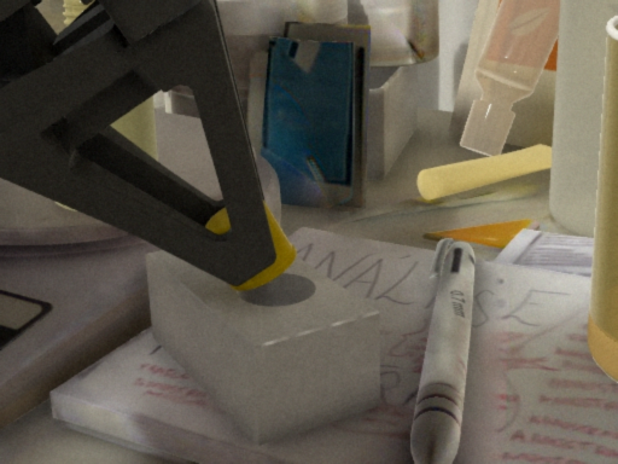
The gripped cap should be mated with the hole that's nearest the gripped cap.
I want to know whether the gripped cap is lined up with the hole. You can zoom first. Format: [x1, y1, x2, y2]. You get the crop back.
[180, 210, 380, 410]
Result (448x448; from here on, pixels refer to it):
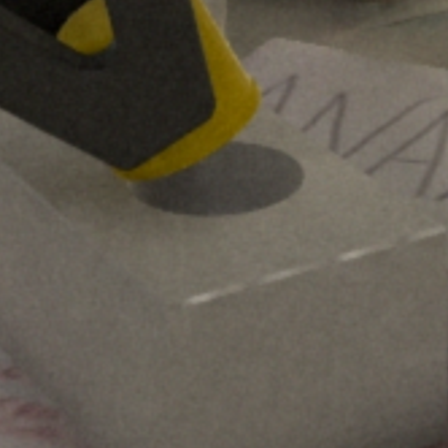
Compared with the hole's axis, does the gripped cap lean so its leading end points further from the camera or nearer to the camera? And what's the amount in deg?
further, 1°
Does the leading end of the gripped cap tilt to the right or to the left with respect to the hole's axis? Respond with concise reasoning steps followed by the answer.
Leading end at [186, 130]
10 mm back along its center line: [151, 67]
If it were straight, that would be at [183, 58]
The difference has a component of 32.3 px to the left
At about 7.83 px/mm, that's 32.3 / 7.83 = 4.1 mm
Its back end leans asin(4.1 / 10) = 24° that way, so its leading end points to the right
So: right
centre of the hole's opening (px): [215, 177]
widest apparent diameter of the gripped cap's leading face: 168 px
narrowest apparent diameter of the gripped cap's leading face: 64 px
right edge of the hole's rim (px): [304, 173]
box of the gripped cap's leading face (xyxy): [112, 81, 261, 181]
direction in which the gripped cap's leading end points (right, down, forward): [0.44, 0.82, 0.37]
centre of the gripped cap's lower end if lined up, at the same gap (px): [213, 126]
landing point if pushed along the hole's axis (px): [189, 181]
